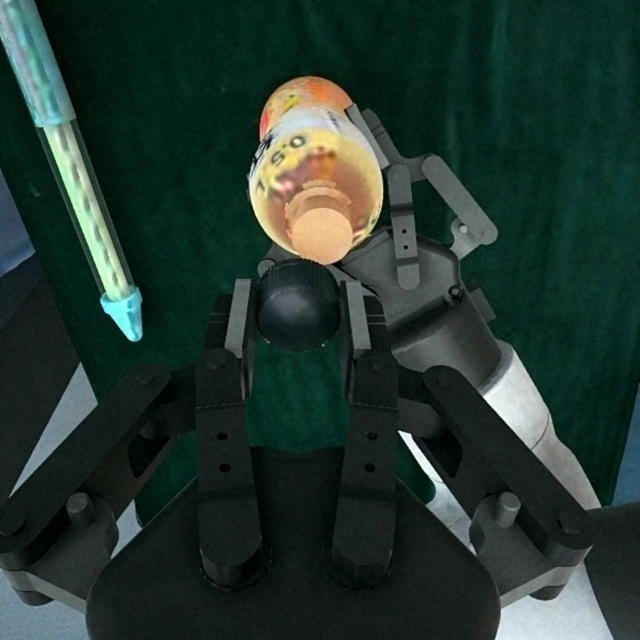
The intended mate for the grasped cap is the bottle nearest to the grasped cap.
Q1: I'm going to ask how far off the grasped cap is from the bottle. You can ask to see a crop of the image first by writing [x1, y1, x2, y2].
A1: [210, 140, 390, 320]
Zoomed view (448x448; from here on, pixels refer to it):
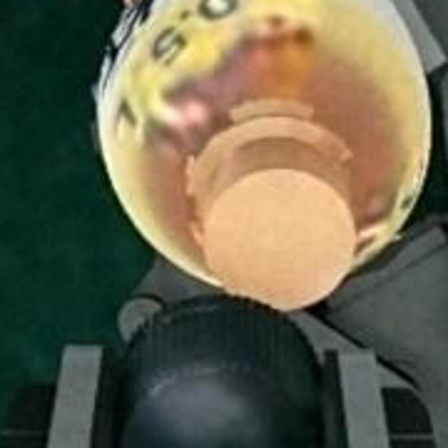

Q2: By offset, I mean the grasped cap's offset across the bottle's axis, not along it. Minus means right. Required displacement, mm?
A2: -11 mm

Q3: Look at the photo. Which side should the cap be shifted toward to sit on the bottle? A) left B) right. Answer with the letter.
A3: B

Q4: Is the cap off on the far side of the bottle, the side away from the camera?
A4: Yes

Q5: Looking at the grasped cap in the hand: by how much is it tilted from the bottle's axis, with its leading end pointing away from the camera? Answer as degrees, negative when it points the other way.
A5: -3

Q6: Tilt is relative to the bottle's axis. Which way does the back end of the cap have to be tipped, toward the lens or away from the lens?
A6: Toward the lens

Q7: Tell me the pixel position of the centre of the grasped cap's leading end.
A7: [219, 383]

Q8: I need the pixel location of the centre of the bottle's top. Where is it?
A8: [279, 241]

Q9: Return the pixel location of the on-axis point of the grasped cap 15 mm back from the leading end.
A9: [219, 443]

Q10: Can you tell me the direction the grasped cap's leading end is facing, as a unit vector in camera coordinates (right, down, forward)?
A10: [-0.03, -0.58, 0.82]

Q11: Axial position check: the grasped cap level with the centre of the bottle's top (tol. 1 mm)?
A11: No

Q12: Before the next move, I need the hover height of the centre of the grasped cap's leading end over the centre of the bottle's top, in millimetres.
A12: 33 mm

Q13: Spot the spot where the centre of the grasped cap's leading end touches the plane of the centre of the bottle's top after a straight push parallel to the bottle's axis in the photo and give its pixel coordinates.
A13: [216, 284]
